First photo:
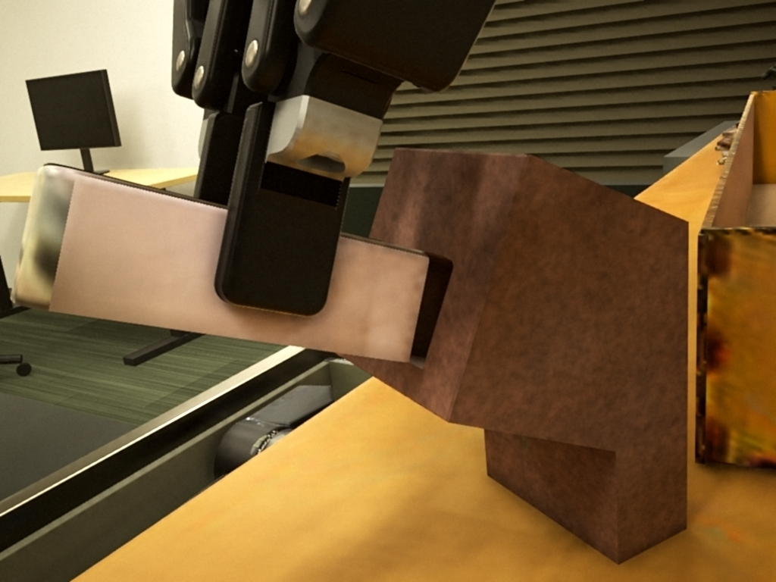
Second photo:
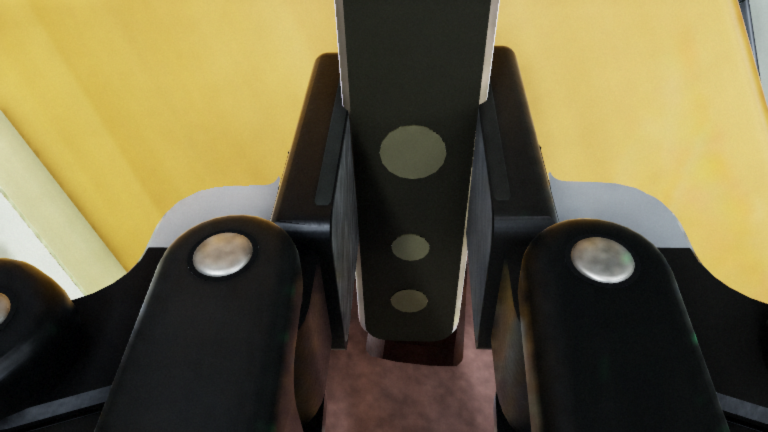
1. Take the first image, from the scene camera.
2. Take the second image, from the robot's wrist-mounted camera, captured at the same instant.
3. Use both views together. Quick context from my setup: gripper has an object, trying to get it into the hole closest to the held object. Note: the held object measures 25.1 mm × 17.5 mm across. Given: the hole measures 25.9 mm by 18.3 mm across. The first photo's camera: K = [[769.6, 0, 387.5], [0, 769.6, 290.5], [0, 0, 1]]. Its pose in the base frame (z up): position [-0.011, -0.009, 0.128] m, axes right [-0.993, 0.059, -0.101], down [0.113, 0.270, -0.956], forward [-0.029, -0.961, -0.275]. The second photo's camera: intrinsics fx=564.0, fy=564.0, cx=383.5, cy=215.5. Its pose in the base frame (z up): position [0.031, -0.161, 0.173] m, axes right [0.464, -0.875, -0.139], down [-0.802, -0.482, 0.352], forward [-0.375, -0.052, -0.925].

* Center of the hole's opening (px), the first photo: [418, 306]
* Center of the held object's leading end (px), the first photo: [407, 304]
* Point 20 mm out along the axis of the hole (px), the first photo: [345, 287]
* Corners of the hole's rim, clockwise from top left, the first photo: [414, 248], [456, 259], [422, 369], [384, 349]
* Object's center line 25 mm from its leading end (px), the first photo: [310, 286]
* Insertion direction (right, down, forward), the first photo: [0.83, 0.22, 0.51]
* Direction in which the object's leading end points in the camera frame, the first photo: [0.84, 0.17, 0.51]
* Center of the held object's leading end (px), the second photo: [409, 290]
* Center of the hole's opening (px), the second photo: [419, 305]
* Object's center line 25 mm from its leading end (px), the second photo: [411, 194]
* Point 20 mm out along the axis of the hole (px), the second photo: [423, 240]
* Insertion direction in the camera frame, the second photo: [0.01, 0.68, 0.73]
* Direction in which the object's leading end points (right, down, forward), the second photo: [0.02, 0.72, 0.69]
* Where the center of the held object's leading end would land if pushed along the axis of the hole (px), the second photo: [408, 303]
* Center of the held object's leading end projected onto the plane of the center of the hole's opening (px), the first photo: [423, 309]
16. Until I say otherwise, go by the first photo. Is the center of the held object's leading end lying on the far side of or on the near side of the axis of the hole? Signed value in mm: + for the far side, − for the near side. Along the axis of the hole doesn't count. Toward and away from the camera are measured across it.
-2
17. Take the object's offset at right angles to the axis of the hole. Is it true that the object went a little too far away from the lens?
No
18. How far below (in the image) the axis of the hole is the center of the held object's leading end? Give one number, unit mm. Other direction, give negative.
0
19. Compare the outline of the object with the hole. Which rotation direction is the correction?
Clockwise
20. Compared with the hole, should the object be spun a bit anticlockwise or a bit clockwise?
clockwise
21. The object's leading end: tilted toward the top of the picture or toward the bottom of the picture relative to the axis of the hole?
Up
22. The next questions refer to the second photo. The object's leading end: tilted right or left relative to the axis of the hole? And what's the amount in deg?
0.4° right
